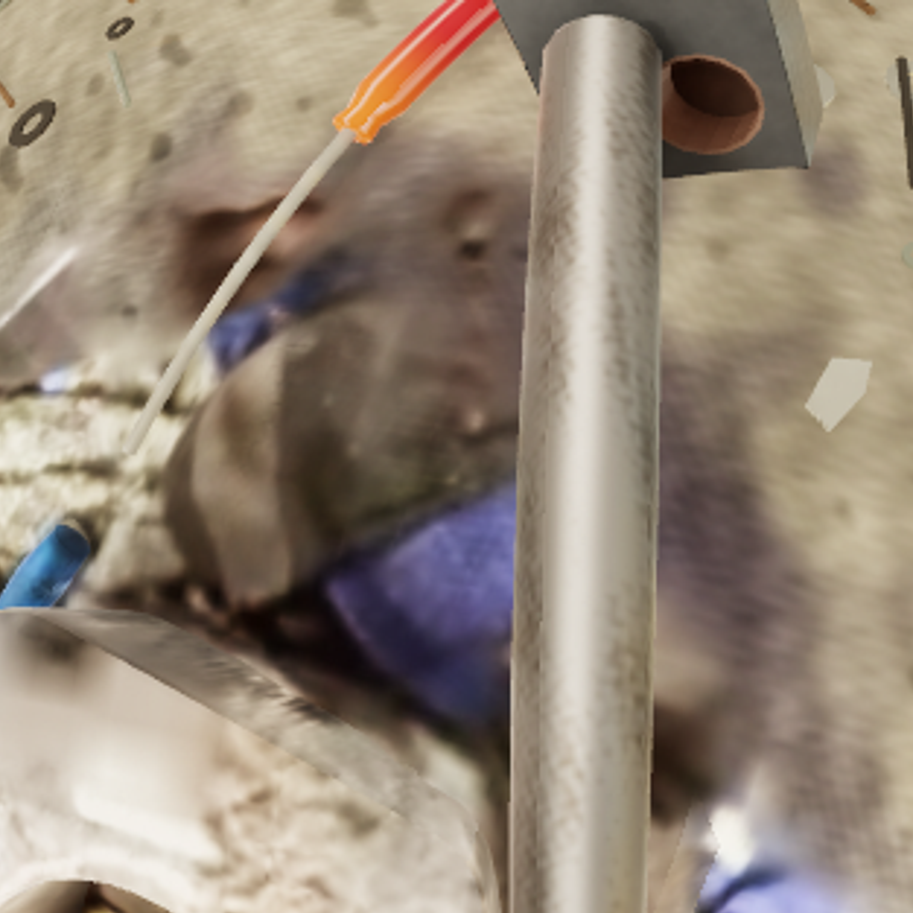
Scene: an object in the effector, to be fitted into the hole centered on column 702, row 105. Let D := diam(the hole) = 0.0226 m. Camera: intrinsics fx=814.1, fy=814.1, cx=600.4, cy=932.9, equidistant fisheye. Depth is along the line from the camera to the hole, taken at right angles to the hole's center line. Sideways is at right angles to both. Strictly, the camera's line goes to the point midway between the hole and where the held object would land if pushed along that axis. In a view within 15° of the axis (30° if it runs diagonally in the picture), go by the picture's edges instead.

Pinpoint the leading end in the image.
(602, 48)
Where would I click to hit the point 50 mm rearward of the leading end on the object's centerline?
(595, 230)
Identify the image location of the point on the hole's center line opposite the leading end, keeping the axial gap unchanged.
(697, 113)
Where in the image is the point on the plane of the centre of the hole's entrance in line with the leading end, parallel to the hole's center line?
(610, 42)
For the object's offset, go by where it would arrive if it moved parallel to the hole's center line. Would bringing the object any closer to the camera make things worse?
Yes
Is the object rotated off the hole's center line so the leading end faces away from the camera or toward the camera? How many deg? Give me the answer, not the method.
toward, 18°
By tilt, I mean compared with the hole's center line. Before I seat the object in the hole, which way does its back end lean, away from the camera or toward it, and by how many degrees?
Away from the camera, by 18 degrees.
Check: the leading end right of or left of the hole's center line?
left
